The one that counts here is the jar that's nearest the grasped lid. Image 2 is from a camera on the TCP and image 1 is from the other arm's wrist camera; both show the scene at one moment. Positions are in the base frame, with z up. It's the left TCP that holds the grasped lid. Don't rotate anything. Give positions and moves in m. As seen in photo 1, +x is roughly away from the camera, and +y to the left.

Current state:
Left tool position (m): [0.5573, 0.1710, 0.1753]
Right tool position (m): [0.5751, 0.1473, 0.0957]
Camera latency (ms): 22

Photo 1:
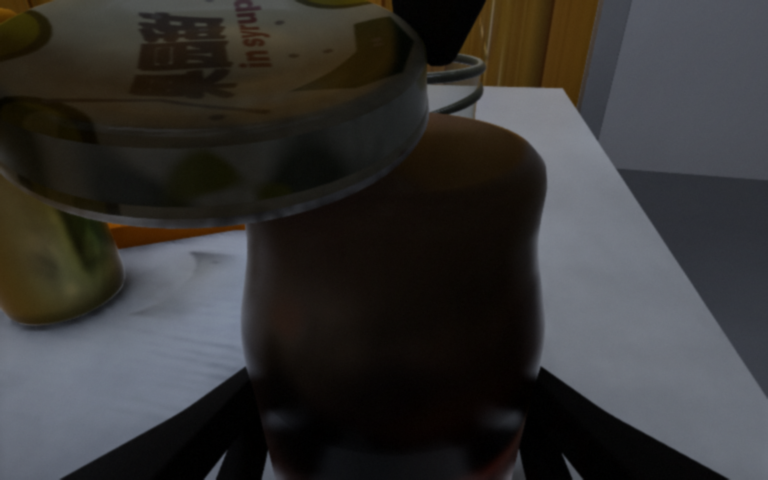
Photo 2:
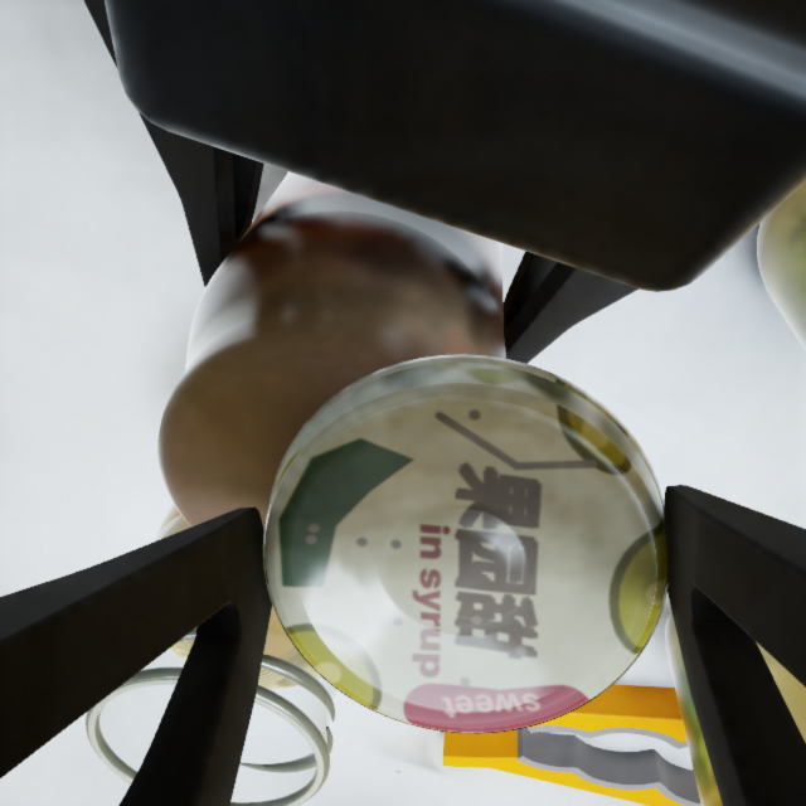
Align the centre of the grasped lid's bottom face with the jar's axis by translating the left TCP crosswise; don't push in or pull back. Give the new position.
[0.5623, 0.1467, 0.1753]
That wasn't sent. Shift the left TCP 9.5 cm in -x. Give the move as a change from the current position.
[-0.0950, 0.0000, 0.0000]
